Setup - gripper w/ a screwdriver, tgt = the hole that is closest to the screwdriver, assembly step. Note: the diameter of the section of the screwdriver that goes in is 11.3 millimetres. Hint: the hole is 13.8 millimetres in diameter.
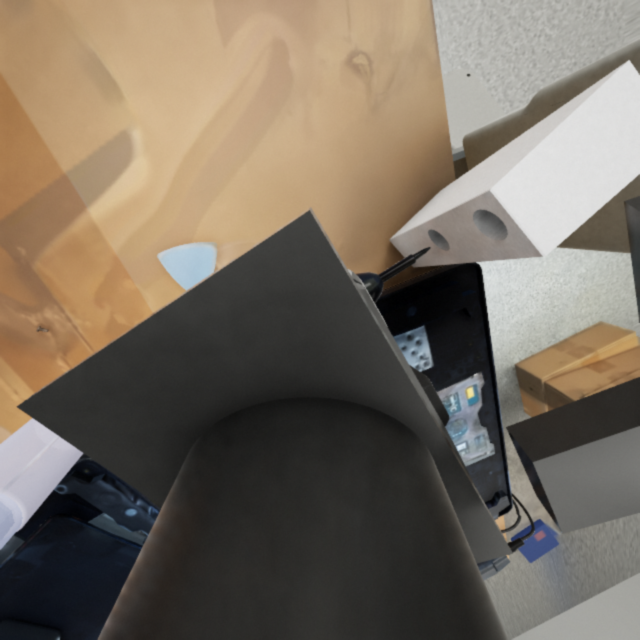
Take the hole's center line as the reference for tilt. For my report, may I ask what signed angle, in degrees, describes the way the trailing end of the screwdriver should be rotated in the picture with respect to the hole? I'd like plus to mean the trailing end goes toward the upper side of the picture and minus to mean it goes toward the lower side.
-11°
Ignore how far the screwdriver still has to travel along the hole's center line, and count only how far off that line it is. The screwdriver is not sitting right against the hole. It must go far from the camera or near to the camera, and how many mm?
Near to the camera, by 2 mm.
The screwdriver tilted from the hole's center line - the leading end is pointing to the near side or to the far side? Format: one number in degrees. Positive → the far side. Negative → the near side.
1
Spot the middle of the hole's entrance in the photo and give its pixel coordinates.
(438, 240)
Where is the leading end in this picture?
(430, 247)
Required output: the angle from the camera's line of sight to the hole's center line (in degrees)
69 deg
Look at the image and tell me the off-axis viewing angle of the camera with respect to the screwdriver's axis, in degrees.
70 deg
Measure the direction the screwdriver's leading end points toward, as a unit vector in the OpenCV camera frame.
[0.84, -0.53, -0.10]
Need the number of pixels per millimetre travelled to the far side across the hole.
0.8
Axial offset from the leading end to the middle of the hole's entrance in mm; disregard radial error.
4 mm
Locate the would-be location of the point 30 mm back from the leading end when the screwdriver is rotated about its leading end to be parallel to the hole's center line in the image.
(385, 289)
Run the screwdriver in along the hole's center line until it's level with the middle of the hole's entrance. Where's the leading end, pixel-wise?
(436, 241)
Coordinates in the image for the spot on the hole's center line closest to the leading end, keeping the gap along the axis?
(431, 246)
